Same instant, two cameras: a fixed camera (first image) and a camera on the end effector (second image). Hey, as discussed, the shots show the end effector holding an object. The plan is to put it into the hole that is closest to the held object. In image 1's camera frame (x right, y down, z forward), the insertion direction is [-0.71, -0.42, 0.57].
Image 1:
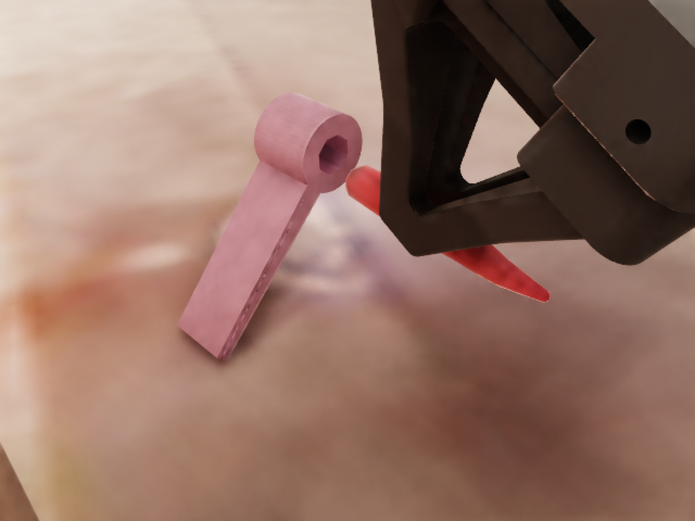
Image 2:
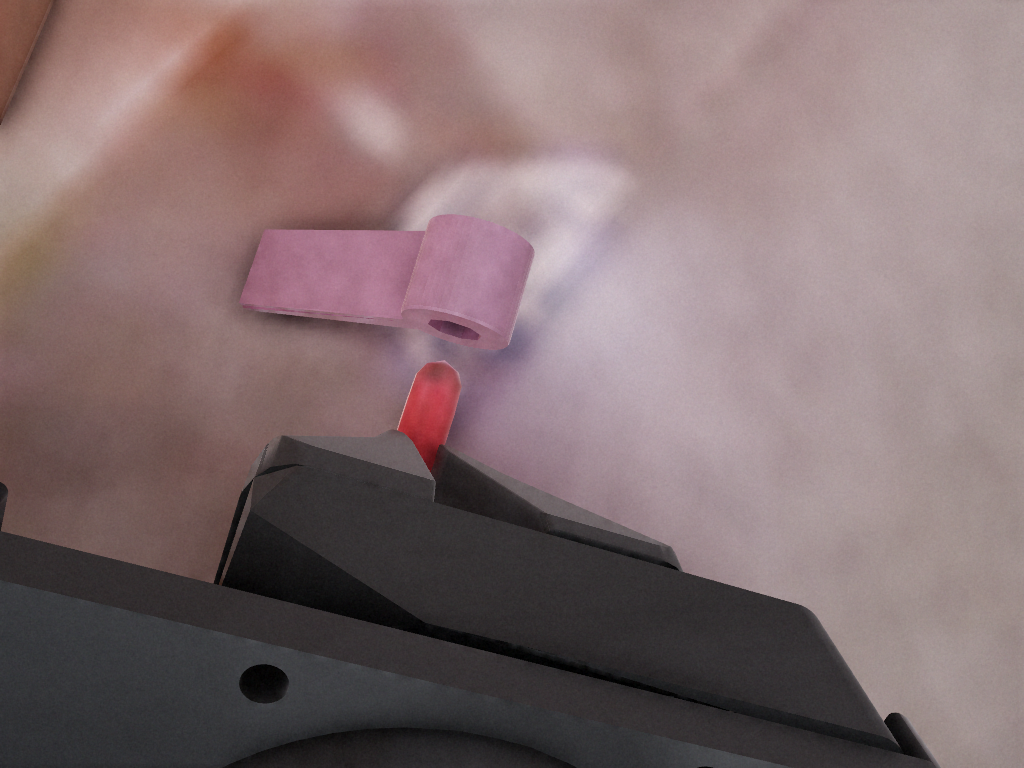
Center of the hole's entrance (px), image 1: (333, 154)
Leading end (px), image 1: (349, 174)
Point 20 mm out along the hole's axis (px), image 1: (390, 181)
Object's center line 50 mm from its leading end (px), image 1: (508, 273)
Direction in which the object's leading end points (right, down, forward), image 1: [-0.72, -0.51, 0.48]
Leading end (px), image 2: (444, 359)
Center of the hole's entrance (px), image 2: (454, 329)
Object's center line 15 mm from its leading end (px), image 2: (422, 433)
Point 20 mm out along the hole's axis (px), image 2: (425, 428)
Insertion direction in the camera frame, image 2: [0.26, -0.94, 0.20]
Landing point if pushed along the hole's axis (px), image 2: (452, 334)
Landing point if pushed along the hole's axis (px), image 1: (334, 167)
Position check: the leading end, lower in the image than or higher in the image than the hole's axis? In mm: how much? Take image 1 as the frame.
Lower, 2.9 mm
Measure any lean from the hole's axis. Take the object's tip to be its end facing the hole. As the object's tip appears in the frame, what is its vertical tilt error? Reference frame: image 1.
Tip tilted up
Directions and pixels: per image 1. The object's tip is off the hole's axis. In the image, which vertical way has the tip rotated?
Up
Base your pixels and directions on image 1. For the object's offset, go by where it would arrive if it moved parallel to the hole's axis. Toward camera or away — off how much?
2.7 mm away from the camera.
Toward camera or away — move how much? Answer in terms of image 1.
2.7 mm toward the camera.
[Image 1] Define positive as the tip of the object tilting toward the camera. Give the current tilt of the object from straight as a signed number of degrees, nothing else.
5.6
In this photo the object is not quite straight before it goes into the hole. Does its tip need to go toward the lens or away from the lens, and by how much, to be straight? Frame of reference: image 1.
Away from the lens, 5.6°
